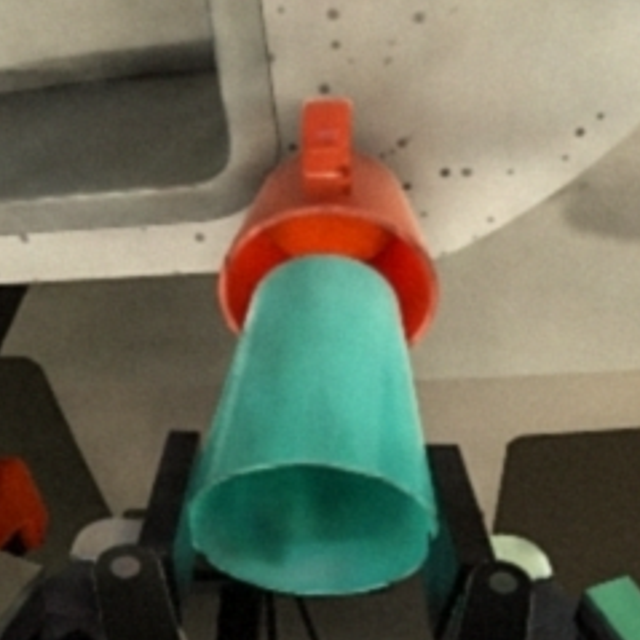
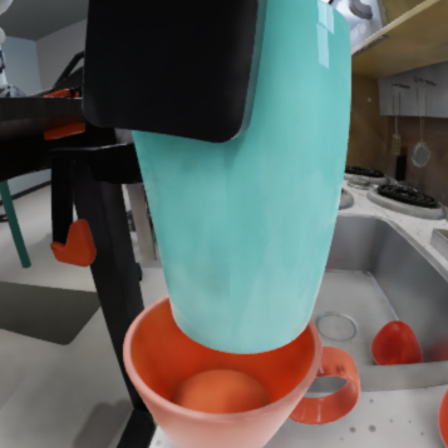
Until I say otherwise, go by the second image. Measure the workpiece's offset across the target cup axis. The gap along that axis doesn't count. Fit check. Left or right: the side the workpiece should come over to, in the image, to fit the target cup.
Left
